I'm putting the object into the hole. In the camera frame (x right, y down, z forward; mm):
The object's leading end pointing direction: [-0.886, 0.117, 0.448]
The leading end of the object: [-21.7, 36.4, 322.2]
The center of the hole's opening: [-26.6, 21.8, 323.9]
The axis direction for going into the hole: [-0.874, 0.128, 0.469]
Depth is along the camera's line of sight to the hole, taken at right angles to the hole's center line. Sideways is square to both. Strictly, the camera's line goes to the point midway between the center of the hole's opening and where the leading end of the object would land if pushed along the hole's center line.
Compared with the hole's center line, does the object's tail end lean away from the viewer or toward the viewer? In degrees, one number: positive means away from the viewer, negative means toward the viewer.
+1

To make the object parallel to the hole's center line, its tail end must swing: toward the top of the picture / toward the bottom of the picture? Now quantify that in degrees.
up, 1°

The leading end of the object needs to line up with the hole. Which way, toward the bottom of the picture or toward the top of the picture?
up

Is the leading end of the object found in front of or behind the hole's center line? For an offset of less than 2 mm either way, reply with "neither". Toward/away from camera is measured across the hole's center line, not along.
neither
